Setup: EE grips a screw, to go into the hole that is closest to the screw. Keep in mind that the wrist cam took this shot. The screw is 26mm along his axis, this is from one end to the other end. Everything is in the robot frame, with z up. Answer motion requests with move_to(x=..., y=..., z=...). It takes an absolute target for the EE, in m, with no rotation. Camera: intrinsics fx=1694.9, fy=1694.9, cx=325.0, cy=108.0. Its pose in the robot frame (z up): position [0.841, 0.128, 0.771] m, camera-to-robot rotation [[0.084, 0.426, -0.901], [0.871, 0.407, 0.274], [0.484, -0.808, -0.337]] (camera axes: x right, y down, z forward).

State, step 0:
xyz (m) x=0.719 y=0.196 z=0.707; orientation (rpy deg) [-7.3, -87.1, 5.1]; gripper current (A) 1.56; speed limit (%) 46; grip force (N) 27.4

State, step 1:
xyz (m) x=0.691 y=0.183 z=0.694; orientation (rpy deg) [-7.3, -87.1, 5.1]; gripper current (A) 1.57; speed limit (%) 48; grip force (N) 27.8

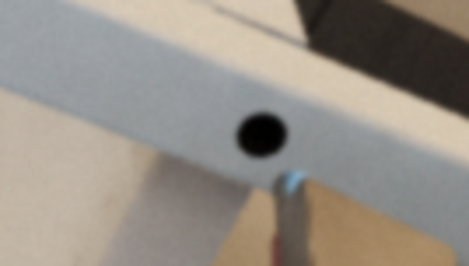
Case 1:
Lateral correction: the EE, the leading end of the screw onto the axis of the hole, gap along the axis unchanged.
move_to(x=0.691, y=0.183, z=0.691)
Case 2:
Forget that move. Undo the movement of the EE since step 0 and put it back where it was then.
move_to(x=0.719, y=0.196, z=0.707)
